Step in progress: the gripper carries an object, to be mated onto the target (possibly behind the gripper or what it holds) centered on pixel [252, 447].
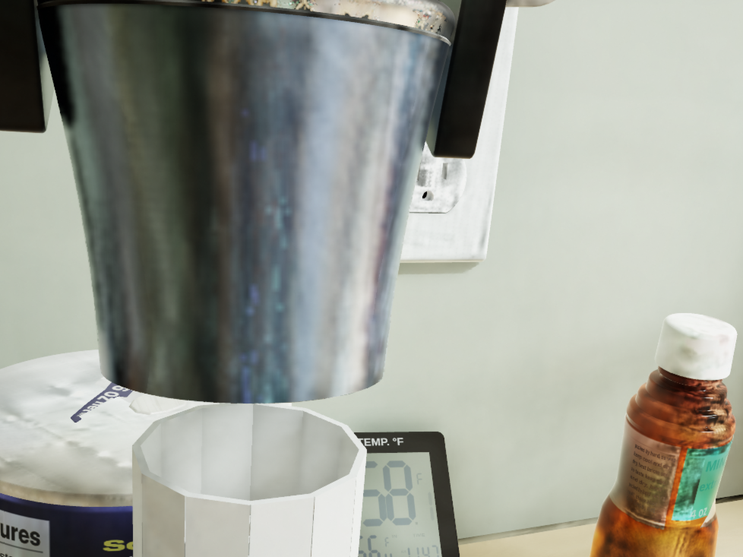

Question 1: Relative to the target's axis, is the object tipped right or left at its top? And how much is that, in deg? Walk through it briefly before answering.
Leading end at (246, 368)
50 mm back along its center line: (251, 65)
If it were straight, that would be at (256, 67)
The difference has a component of 6.2 px left
At about 6.51 px/mm, that's 6.2 / 6.51 = 1.0 mm
Its top leans asin(1.0 / 50) = 1° that way, so its leading end points right
Answer: left, 1°
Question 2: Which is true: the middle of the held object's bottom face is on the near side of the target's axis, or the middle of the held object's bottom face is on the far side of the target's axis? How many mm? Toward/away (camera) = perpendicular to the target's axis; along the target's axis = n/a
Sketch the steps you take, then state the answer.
Leading end at (246, 368), target at (252, 447)
Gap along the axis ≈ 17.5 mm
Pushed straight on, it lands at (243, 459)
Its miss has a component of 11.5 px to the near side
Scale that way ≈ 2.51 px/mm
Offset = 11.5 / 2.51 = 4.6 mm
Answer: near side, 4.6 mm
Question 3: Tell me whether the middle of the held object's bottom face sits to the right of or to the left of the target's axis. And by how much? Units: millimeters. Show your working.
Leading end at (246, 368), target at (252, 447)
Gap along the axis ≈ 17.5 mm
Pushed straight on, it lands at (243, 459)
Its miss has a component of 8.4 px left
Scale that way ≈ 5.66 px/mm
Offset = 8.4 / 5.66 = 1.5 mm
Answer: left, 1.5 mm
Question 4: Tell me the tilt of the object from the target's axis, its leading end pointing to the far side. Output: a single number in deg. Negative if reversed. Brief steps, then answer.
If it were straight, the object would be seen about 68° from end-on
It's seen about 77° from end-on
Its top leans 77 - 68 = 9° to the far side, so its leading end points to the near side
Answer: -9
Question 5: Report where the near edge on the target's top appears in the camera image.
(250, 504)
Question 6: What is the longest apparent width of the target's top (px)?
233 px
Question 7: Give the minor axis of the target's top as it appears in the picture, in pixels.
102 px
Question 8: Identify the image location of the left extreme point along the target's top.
(133, 445)
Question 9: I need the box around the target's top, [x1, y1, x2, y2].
[132, 401, 365, 504]
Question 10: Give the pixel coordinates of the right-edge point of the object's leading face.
(384, 370)
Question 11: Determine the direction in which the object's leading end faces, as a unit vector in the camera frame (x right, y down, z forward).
[-0.06, 0.97, 0.22]
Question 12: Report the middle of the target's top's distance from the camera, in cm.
18.5 cm
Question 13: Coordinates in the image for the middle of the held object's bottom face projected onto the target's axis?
(255, 358)
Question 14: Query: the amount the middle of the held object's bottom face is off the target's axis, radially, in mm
4.8 mm
